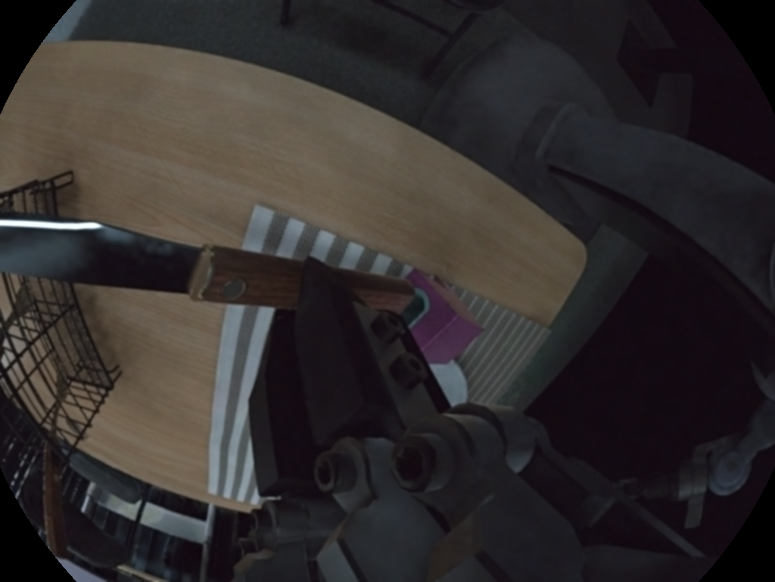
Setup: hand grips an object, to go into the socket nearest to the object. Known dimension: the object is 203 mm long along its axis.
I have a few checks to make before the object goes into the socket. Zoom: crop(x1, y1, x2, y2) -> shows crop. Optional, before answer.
crop(350, 230, 480, 360)
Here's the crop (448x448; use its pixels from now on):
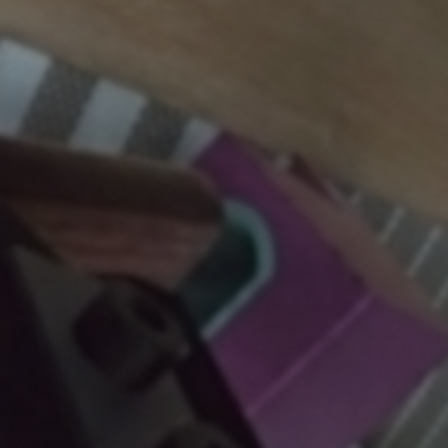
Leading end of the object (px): (175, 233)
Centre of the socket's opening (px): (199, 276)
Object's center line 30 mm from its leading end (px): (51, 217)
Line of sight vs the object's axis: 28.8°
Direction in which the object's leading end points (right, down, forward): [0.52, 0.08, 0.85]
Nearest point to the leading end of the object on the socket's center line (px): (169, 265)
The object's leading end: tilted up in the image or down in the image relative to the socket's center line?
Up
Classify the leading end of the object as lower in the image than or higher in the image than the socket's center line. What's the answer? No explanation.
Higher
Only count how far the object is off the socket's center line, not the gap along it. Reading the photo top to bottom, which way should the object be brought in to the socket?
Toward the bottom
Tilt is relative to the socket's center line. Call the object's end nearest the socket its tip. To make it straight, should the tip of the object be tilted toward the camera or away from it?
The tip should be tilted 3.9° toward the camera.
